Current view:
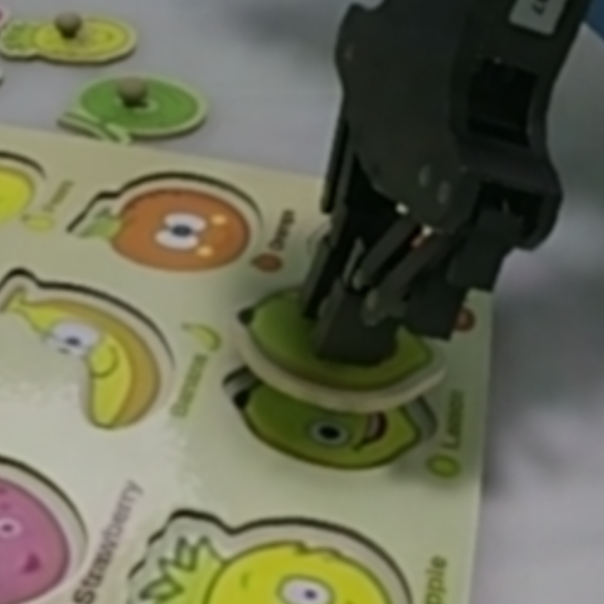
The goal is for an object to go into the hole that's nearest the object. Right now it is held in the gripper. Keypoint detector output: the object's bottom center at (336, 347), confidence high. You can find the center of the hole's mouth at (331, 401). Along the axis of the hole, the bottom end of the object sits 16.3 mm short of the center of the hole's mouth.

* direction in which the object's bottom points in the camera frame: [0.00, 0.76, 0.65]
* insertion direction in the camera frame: [0.03, 0.76, 0.65]
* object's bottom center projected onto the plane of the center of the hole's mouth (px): (327, 394)
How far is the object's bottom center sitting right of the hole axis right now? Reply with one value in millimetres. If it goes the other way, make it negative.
-1.5
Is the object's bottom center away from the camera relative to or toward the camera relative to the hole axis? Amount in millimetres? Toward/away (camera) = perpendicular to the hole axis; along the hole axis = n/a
away, 2.6 mm
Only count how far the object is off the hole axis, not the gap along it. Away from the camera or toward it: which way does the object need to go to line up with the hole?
toward
